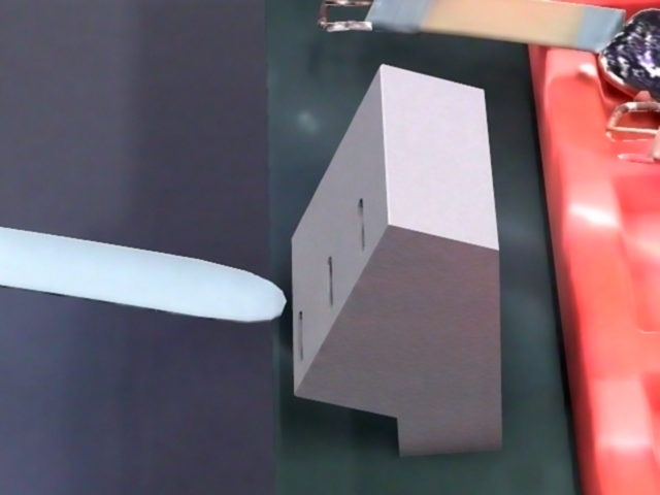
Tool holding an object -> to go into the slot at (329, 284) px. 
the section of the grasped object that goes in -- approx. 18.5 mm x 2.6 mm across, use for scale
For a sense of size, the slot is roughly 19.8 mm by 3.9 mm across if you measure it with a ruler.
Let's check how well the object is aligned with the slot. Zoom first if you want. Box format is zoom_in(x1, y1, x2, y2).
zoom_in(80, 165, 410, 495)
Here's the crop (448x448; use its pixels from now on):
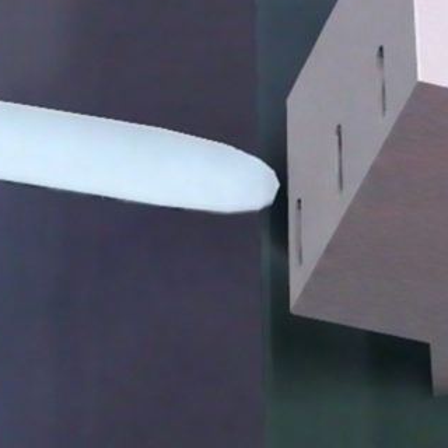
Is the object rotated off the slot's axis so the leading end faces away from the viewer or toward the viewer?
Toward
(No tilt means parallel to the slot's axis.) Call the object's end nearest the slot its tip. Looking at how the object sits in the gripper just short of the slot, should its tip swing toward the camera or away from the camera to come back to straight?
Its tip should swing 2.8° away from the camera.
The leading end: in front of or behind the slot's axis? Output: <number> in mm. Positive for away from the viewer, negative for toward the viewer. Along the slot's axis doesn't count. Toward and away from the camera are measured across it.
-7
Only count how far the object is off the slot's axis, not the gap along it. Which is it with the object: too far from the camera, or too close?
Too close to the camera, 7 mm.
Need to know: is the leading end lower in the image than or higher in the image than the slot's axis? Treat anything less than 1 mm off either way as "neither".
Lower
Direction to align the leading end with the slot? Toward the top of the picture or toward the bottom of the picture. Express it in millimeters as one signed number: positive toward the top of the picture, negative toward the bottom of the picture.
8
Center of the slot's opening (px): (338, 162)
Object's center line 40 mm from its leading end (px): (80, 155)
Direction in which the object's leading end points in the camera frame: [0.96, 0.17, 0.22]
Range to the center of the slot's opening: 65.8 cm
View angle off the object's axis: 78.2°
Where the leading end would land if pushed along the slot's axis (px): (339, 202)
